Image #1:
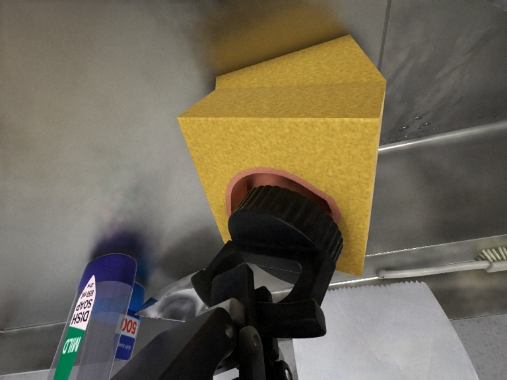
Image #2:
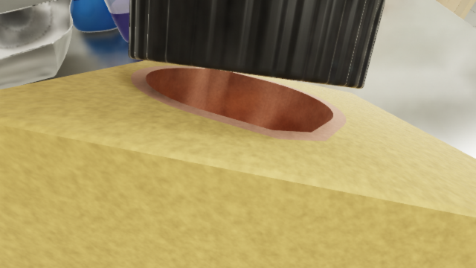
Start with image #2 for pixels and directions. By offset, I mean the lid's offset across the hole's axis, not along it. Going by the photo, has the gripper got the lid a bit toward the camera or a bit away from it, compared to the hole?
A bit toward the camera, 11.8 mm.

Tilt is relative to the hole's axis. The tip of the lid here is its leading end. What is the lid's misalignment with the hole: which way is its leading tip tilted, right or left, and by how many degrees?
Right, 4 degrees

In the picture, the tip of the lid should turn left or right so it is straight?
left

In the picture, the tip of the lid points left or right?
right

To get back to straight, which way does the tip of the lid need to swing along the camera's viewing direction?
Away from the camera
